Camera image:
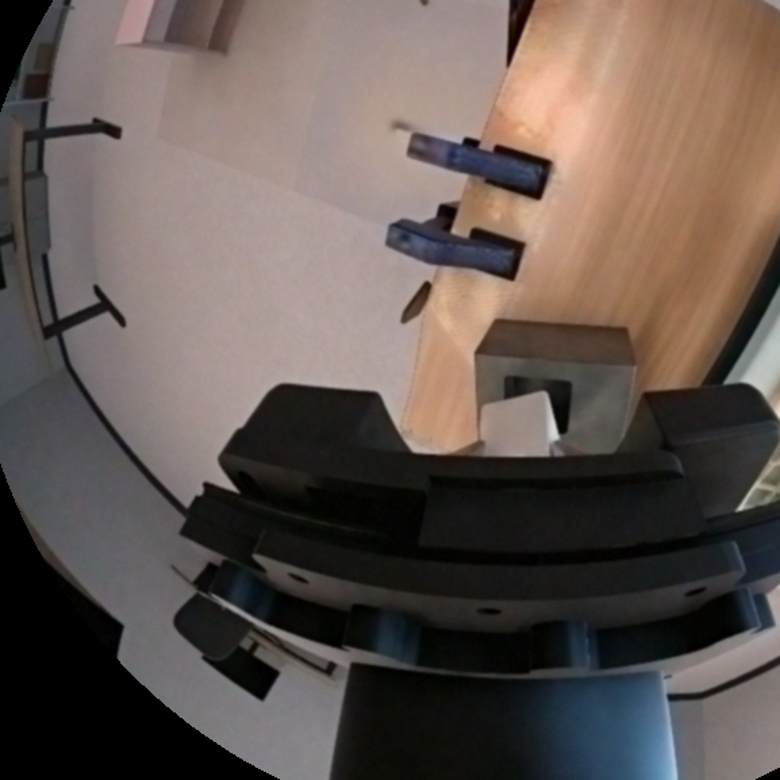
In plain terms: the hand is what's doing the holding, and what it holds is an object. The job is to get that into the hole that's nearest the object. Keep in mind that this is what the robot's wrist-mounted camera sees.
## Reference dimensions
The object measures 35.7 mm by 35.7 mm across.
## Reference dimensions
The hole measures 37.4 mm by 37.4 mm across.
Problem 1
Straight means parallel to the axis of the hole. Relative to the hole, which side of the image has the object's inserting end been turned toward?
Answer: Left

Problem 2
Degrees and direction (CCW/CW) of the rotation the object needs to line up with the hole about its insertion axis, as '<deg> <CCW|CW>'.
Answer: 17 CW

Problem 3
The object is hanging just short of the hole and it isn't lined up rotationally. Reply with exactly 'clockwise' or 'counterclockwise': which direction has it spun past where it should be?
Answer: counterclockwise

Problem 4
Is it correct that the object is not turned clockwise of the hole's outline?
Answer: Yes

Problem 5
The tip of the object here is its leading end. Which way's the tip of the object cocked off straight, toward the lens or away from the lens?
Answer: Away

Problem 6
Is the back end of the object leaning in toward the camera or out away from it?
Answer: toward

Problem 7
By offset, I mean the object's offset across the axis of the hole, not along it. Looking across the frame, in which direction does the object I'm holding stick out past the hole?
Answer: To the left.

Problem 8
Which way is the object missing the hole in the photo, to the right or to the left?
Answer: It's missing it to the left.

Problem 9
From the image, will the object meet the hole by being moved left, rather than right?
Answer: No

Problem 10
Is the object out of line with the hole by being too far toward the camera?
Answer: No

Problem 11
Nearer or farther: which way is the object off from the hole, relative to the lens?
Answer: Farther

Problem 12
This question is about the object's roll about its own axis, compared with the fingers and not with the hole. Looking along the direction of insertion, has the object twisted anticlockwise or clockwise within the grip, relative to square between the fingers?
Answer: anticlockwise
